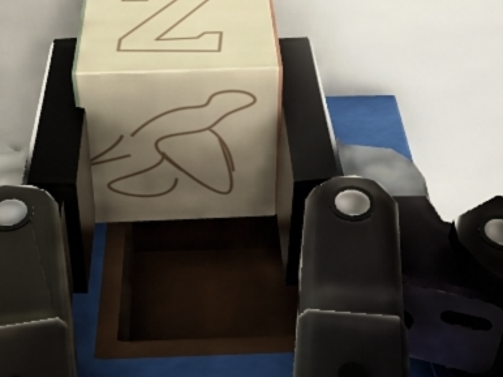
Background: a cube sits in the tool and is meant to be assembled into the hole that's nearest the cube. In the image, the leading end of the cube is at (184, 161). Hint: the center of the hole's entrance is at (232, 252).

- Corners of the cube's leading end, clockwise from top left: (101, 113), (265, 107), (278, 216), (90, 224)
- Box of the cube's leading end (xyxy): [90, 107, 278, 224]
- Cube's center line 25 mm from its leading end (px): (179, 41)
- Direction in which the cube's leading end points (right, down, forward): [-0.02, 0.81, 0.59]
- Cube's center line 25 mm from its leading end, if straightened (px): (180, 43)
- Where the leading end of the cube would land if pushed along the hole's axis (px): (185, 191)
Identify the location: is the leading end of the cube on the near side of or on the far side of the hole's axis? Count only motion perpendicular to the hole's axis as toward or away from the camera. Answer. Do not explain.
Far side
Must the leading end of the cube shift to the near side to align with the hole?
Yes
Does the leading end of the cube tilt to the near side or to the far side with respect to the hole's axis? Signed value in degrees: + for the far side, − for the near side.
-1
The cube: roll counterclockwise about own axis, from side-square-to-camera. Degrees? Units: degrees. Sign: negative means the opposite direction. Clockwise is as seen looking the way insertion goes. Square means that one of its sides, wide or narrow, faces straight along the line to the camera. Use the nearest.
-1
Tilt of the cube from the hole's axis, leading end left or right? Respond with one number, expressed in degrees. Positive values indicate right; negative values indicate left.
1
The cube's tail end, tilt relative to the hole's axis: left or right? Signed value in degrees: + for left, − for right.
1
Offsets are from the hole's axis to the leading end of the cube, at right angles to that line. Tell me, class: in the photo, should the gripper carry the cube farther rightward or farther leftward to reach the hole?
It should carry it farther rightward.
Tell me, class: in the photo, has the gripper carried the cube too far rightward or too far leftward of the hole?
It has carried it too far leftward.
